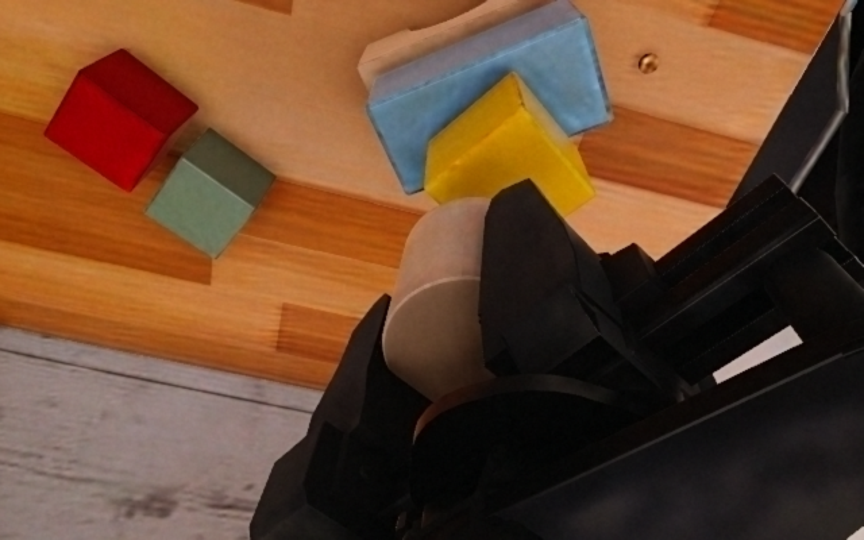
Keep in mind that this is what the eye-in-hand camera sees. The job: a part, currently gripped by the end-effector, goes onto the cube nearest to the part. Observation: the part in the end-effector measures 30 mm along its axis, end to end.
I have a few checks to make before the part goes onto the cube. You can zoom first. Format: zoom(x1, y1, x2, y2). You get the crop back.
zoom(280, 0, 710, 430)
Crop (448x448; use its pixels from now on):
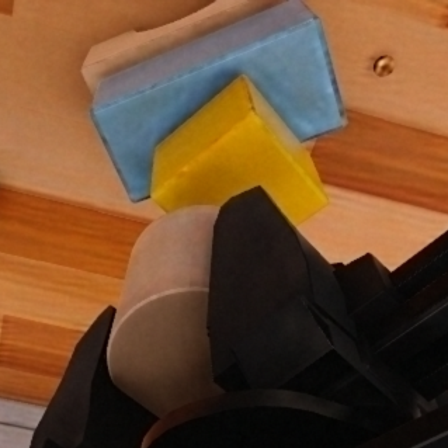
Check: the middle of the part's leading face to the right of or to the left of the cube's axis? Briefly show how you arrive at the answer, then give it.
Leading end at (202, 270), cube at (239, 200)
Gap along the axis ≈ 21.4 mm
Pushed straight on, it lands at (200, 219)
Its miss has a component of 41.0 px to the left
Scale that way ≈ 4.48 px/mm
Offset = 41.0 / 4.48 = 9.2 mm
Final answer: left
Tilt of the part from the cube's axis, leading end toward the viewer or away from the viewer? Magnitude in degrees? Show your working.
If it were straight, the part would be seen about 32° from end-on
It's seen about 30° from end-on
Its back end leans 32 - 30 = 2° toward the viewer, so its leading end points away from the viewer
Final answer: away, 2 deg
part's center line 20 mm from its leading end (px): (200, 328)
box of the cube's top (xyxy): [147, 110, 332, 278]
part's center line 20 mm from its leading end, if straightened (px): (205, 332)
